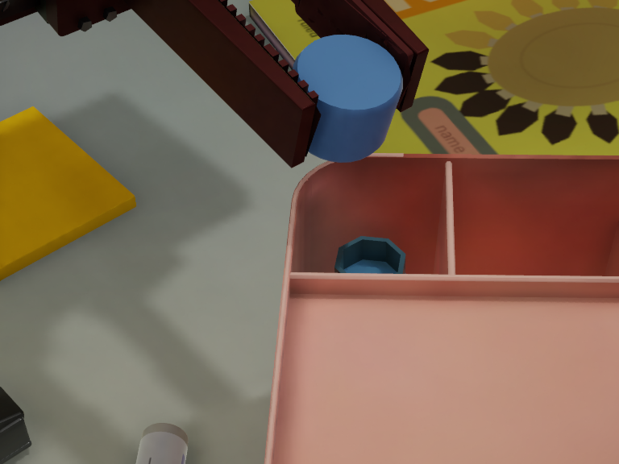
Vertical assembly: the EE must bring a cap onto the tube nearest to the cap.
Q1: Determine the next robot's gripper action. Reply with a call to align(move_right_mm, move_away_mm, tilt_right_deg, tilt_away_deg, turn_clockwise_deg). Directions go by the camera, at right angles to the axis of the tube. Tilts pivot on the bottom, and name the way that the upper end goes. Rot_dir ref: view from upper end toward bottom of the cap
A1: align(9.1, -4.4, -9, 9, 0)
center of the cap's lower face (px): (337, 127)
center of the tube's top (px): (370, 260)
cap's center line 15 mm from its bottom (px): (345, 88)
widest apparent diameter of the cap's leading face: 97 px
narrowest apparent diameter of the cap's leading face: 71 px
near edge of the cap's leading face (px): (335, 164)
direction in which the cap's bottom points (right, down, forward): [-0.12, 0.60, 0.79]
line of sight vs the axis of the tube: 45°
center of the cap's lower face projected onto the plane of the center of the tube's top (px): (338, 249)
